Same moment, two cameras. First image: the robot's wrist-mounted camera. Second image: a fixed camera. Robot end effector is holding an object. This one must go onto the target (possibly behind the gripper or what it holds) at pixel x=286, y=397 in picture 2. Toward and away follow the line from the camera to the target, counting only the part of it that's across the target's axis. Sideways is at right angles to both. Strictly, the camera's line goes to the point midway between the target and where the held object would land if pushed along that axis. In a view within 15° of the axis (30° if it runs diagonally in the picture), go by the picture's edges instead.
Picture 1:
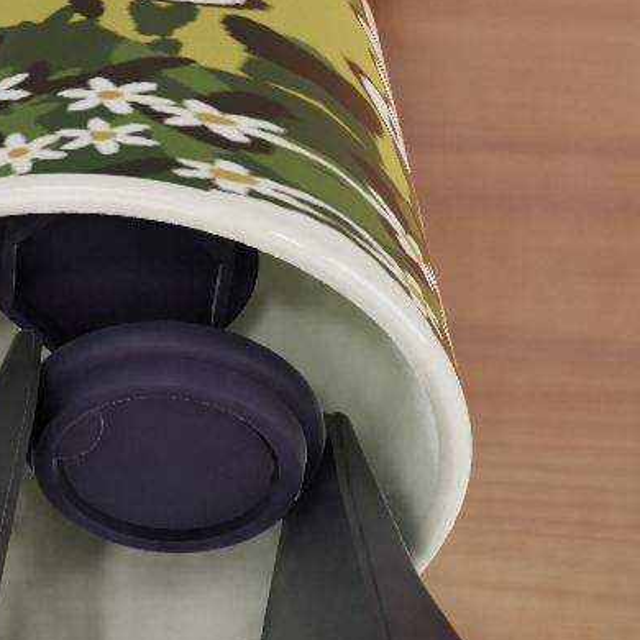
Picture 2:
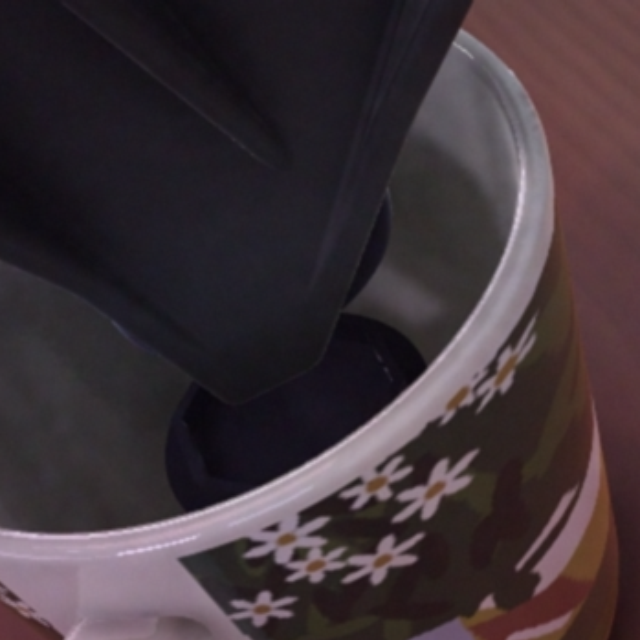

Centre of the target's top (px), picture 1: (114, 288)
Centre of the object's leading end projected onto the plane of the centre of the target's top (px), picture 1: (174, 320)
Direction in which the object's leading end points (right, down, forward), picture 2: [0.24, 0.64, 0.73]
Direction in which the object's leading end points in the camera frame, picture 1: [0.13, -0.73, 0.67]
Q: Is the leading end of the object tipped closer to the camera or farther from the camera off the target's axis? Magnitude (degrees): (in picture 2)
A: Farther, 1°
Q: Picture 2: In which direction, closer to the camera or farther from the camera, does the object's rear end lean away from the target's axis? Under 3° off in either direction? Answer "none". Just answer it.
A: none
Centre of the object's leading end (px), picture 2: (246, 244)
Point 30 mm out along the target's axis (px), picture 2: (192, 232)
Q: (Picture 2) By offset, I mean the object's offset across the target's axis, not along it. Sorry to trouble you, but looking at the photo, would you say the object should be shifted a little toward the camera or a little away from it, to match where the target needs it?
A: toward
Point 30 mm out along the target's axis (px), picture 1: (97, 472)
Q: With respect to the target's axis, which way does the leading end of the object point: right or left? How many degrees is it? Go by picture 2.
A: Left, 1°
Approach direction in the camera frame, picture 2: [0.27, 0.63, 0.73]
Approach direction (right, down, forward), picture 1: [0.11, -0.71, 0.69]
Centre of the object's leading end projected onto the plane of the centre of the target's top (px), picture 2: (297, 341)
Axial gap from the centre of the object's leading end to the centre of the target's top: 18 mm
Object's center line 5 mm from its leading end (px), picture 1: (166, 460)
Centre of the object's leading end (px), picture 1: (168, 427)
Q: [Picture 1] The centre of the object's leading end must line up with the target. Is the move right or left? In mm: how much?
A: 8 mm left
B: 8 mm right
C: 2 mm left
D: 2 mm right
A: A
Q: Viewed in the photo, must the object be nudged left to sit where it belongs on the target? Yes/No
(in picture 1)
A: Yes
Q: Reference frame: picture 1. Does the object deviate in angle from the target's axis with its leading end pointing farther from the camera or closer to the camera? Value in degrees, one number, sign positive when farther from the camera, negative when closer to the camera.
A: -1
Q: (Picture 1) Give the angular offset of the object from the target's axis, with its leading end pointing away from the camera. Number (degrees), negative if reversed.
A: -1
